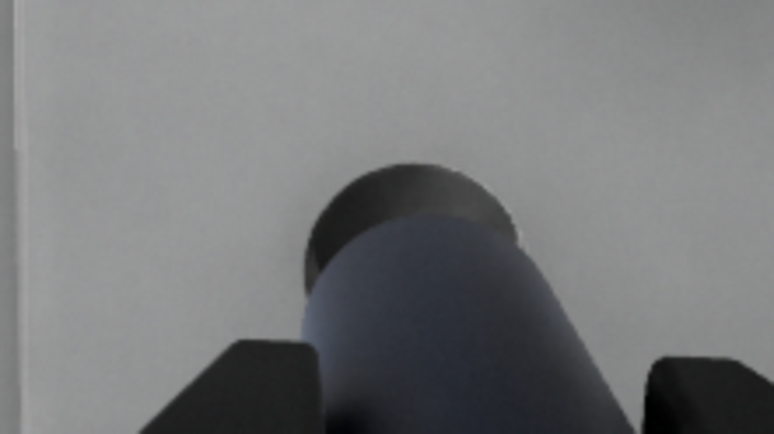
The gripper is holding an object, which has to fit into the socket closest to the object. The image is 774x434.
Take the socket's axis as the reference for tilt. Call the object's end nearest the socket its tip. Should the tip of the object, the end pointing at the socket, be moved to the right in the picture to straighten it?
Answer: Yes

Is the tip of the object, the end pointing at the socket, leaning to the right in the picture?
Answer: No

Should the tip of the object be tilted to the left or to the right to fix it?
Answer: The tip should be tilted to the right.

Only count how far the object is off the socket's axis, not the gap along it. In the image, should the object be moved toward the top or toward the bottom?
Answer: Bottom

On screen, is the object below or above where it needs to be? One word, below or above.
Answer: above
